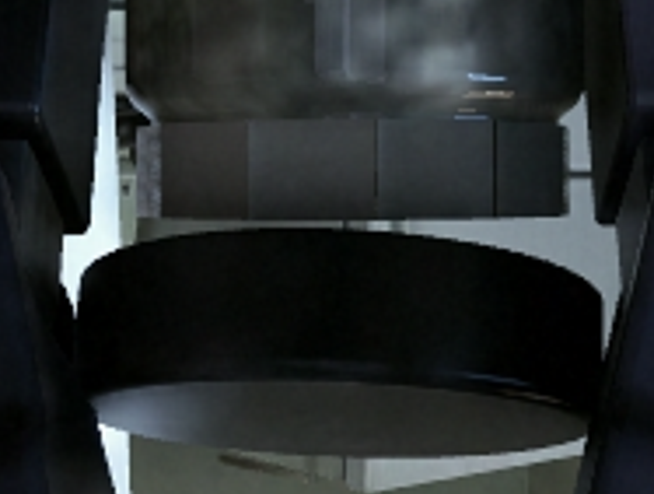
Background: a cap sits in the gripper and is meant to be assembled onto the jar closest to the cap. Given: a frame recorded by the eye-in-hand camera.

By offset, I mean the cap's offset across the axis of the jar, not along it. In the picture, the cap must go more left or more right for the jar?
More right

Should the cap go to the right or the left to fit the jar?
It should go to the right.

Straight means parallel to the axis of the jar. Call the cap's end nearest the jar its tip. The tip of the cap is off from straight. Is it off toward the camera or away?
away

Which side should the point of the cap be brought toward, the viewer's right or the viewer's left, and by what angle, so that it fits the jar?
The viewer's left, 3°

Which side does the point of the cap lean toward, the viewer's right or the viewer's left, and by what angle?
The viewer's right, 3°
